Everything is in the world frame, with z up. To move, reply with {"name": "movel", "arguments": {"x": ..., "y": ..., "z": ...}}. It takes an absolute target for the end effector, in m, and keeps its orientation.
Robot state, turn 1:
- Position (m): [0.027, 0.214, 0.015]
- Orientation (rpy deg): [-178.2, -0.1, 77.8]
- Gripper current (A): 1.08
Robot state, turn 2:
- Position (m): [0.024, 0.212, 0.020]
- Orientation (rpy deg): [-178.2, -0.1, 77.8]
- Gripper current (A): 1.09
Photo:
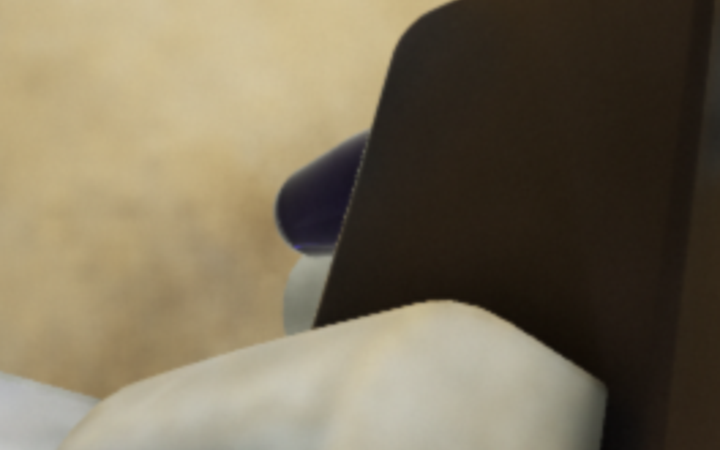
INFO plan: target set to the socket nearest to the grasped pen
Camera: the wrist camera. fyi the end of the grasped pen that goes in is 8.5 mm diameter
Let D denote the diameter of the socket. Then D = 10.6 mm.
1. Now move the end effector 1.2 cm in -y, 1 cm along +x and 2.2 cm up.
{"name": "movel", "arguments": {"x": 0.034, "y": 0.200, "z": 0.042}}
